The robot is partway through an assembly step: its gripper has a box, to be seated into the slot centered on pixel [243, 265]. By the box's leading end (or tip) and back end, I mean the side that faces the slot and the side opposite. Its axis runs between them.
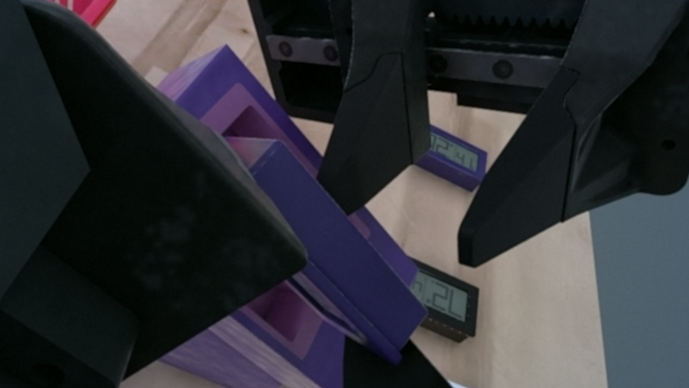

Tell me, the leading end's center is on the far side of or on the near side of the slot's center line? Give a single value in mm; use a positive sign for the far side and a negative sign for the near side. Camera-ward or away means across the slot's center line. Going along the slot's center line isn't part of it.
-5.8

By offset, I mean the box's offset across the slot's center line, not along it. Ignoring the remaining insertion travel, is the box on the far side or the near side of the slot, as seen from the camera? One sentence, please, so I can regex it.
It is on the near side.

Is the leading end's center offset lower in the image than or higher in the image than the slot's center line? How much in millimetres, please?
8.9 mm higher

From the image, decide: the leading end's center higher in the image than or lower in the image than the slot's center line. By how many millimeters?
8.9 mm higher

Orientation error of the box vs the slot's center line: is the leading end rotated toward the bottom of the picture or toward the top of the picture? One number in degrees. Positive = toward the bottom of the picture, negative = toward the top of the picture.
-10

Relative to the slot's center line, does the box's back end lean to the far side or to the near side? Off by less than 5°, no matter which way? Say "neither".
near side

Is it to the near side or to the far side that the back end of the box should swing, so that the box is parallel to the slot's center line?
far side

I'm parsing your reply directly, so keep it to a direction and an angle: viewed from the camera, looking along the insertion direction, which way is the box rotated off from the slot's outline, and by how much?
clockwise 2°
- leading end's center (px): (277, 235)
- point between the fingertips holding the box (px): (299, 235)
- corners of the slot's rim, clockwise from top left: (187, 174), (318, 297), (291, 343), (147, 224)
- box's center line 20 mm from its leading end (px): (315, 251)
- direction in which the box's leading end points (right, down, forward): [-0.51, -0.15, 0.85]
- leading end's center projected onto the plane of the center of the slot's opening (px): (229, 233)
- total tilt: 14°
